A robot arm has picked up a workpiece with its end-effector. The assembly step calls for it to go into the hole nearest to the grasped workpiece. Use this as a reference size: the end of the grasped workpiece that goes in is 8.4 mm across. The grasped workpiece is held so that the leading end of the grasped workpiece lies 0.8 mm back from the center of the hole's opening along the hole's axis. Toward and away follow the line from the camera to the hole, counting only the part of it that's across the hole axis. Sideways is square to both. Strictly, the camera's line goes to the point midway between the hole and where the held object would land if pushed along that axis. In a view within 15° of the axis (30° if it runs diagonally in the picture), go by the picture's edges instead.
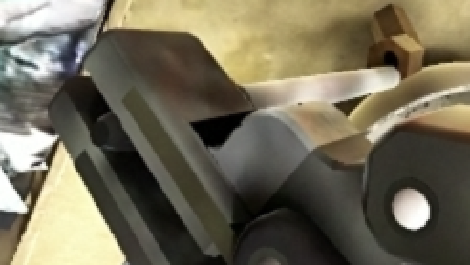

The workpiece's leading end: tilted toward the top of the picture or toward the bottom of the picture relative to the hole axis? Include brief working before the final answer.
Leading end at [390, 76]
50 mm back along its center line: [344, 86]
If it were straight, that would be at [346, 96]
The difference has a component of 10.5 px toward the top of the picture
At about 3.35 px/mm, that's 10.5 / 3.35 = 3.1 mm
Its back end leans asin(3.1 / 50) = 4° that way, so its leading end points toward the bottom of the picture
So: Down

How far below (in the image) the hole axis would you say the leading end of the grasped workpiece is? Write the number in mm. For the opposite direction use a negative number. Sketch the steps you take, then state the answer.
Leading end at [390, 76], hole at [387, 62]
Gap along the axis ≈ 0.8 mm
Pushed straight in, it lands at [390, 76]
Its miss has a component of 14.8 px toward the bottom of the picture
Scale that way ≈ 2.58 px/mm
Offset = 14.8 / 2.58 = 5.7 mm
So: +5.7

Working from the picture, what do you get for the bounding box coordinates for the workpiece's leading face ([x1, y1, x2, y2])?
[380, 66, 400, 87]

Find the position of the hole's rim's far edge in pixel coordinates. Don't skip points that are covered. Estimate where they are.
[377, 66]

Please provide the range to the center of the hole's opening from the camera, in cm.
21.2 cm
